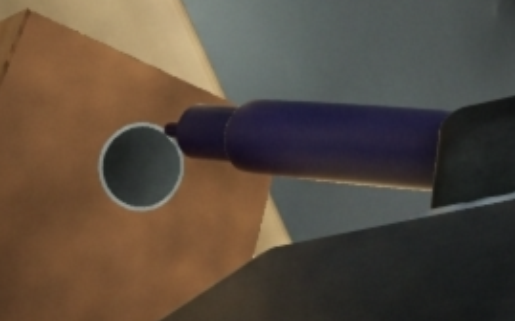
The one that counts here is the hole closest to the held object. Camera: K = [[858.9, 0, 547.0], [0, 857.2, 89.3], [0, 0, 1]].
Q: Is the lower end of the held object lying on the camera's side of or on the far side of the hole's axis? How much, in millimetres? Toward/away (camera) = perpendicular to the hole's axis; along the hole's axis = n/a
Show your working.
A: Leading end at (166, 129), hole at (143, 166)
Gap along the axis ≈ 11.9 mm
Pushed straight in, it lands at (128, 139)
Its miss has a component of 7.2 px towards the camera
Scale that way ≈ 5.33 px/mm
Offset = 7.2 / 5.33 = 1.4 mm
So: Camera's side, 1.4 mm
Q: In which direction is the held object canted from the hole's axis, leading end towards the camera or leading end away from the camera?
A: Towards
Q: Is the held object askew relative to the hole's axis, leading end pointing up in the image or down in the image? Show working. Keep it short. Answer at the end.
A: Leading end at (166, 129)
50 mm back along its center line: (412, 150)
If it were straight, that would be at (372, 75)
The difference has a component of 83.1 px down in the image
At about 7.02 px/mm, that's 83.1 / 7.02 = 11.8 mm
Its tail end leans asin(11.8 / 50) = 14° that way, so its leading end points up in the image
So: Up
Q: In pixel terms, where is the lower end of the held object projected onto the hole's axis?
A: (181, 157)
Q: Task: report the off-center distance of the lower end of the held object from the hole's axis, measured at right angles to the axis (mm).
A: 5.5 mm
